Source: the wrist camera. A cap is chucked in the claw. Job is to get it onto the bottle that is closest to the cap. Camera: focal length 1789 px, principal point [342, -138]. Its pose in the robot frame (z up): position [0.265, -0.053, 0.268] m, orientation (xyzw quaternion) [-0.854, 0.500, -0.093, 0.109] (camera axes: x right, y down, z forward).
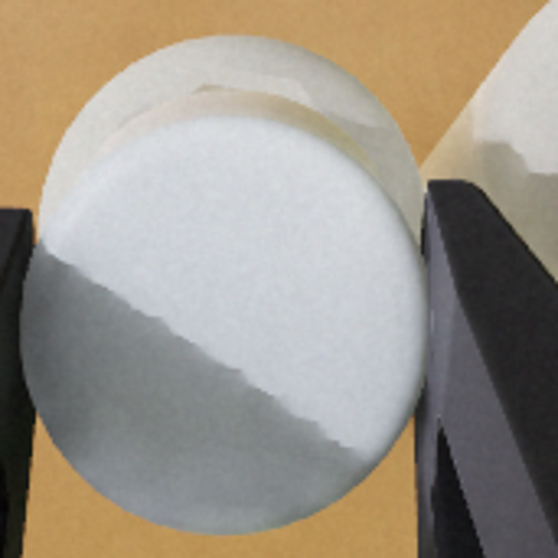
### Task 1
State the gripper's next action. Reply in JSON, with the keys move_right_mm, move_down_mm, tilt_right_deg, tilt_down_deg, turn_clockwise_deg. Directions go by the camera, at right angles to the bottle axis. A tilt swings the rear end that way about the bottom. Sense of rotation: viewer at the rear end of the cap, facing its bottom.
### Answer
{"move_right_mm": -0.2, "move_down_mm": -6.2, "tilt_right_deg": 0, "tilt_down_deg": -13, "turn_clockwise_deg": 0}
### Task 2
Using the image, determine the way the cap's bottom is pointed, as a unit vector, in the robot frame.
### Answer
[0.19, 0.11, -0.98]
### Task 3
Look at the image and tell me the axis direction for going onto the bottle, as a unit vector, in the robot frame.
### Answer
[0.00, 0.00, -1.00]
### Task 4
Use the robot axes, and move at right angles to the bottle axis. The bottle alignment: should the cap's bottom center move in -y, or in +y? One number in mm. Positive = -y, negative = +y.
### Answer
-3.2
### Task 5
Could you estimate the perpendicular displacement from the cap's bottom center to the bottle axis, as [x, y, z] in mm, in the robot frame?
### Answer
[5.3, 3.2, 0.0]
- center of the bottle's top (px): [230, 190]
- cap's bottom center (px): [230, 265]
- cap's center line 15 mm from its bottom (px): [228, 304]
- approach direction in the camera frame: [-0.05, 0.28, 0.96]
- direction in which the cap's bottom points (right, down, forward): [-0.05, 0.06, 1.00]
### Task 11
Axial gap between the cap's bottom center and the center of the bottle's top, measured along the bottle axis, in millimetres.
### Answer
Can't tell exactly when looking along the axis: roughly 3 to 18 mm. A side view would settle it.
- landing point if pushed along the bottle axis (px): [231, 273]
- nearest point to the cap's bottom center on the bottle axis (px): [229, 178]
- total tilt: 13 degrees
